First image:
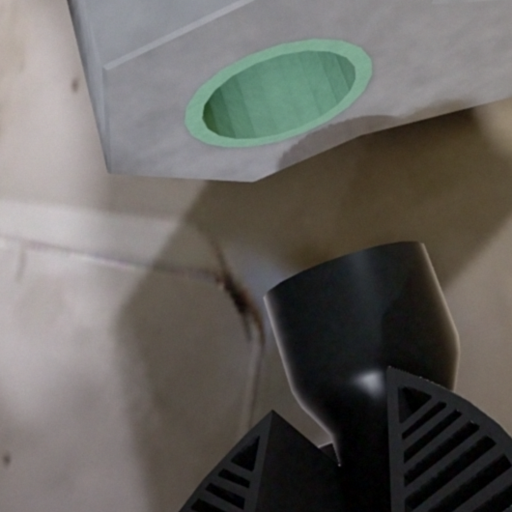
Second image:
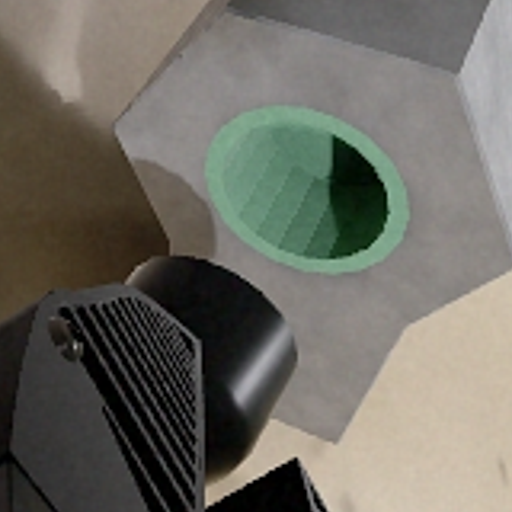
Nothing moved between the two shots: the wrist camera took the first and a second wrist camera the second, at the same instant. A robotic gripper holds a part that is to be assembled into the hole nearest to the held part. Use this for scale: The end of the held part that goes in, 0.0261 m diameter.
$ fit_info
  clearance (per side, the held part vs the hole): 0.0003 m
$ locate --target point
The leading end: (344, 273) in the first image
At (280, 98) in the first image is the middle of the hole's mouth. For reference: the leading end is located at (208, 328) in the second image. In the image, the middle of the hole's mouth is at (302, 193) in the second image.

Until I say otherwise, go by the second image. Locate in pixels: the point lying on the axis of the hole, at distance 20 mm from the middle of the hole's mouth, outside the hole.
(258, 277)
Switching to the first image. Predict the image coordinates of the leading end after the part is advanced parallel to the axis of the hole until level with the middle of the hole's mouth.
(285, 106)
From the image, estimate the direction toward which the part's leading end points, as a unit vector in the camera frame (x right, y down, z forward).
[-0.30, -0.89, 0.33]
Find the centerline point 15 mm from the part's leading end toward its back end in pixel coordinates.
(376, 367)
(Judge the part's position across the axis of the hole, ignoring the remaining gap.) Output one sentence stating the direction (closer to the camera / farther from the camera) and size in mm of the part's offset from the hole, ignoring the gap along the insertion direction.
The part is 3.4 mm farther from the camera.
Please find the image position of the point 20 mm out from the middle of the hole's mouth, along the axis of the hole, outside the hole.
(317, 204)
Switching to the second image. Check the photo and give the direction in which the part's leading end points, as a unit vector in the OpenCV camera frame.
[0.50, -0.59, 0.63]
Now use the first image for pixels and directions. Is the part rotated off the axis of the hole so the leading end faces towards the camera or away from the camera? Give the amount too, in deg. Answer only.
towards, 3.4°
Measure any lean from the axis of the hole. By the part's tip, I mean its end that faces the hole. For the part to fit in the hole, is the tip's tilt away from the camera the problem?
No
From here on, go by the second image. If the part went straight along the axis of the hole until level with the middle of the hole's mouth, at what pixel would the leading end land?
(282, 194)
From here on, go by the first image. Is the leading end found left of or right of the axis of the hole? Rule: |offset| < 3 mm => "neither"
neither
